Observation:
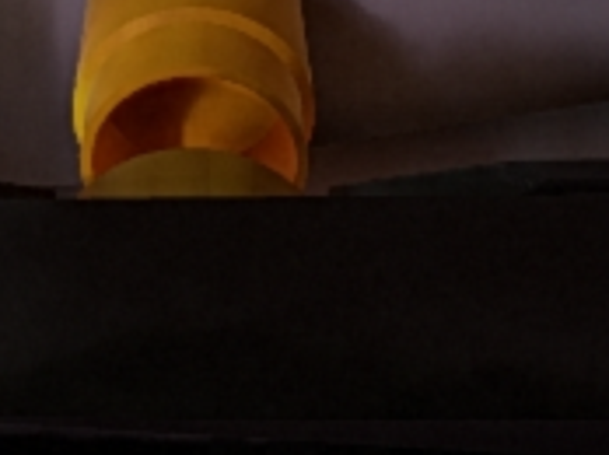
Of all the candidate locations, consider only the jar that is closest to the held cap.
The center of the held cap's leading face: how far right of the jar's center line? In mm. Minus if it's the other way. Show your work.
Leading end at (192, 284), jar at (193, 164)
Gap along the axis ≈ 19.8 mm
Pushed straight on, it lands at (192, 166)
Its miss has a component of 1.3 px left
Scale that way ≈ 9.31 px/mm
Offset = 1.3 / 9.31 = 0.1 mm
Answer: -0.1
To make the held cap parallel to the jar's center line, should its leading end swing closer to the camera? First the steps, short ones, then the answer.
If it were straight, the held cap would be seen about 39° from end-on
It's seen about 30° from end-on
Its tail end leans 39 - 30 = 9° closer to the camera, so its leading end points farther from the camera
Answer: Yes
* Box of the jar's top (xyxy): [80, 65, 307, 255]
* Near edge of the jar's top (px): (193, 64)
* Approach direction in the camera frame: [0.05, -0.45, 0.89]
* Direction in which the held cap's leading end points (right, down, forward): [0.05, -0.31, 0.95]
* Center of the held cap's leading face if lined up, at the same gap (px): (193, 281)
